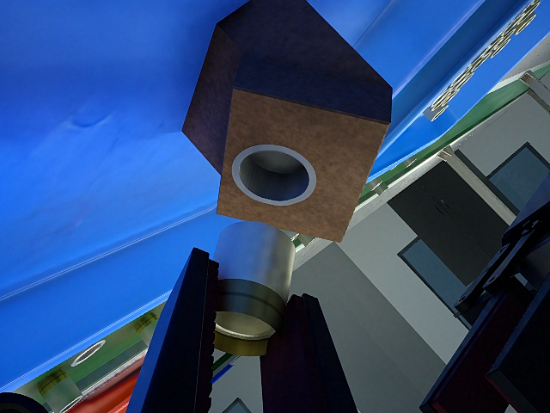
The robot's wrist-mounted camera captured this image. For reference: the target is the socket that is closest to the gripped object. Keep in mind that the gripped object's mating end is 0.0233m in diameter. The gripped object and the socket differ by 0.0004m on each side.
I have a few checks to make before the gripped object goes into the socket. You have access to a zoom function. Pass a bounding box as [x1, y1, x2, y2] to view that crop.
[70, 20, 410, 360]
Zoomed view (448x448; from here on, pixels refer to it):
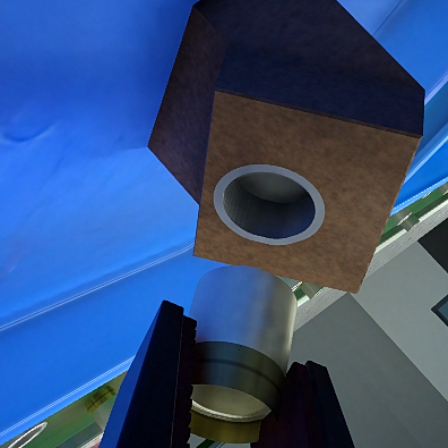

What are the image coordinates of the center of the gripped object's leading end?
(246, 297)

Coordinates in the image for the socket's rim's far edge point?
(261, 237)

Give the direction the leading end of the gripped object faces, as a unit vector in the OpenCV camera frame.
[0.16, -0.74, 0.65]

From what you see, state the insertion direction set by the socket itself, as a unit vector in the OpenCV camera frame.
[0.16, -0.74, 0.65]

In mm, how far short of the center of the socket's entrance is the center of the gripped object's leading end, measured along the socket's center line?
32.1 mm

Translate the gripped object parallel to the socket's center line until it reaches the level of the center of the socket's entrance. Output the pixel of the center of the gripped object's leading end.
(269, 198)

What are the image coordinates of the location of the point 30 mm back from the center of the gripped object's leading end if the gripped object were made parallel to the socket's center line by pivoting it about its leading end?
(219, 415)

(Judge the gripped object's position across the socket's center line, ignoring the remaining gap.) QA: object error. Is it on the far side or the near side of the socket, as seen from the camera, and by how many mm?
Near side, 3.0 mm

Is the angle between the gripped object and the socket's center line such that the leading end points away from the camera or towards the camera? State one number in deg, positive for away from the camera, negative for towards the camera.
0

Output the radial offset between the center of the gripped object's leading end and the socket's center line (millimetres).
3.0 mm
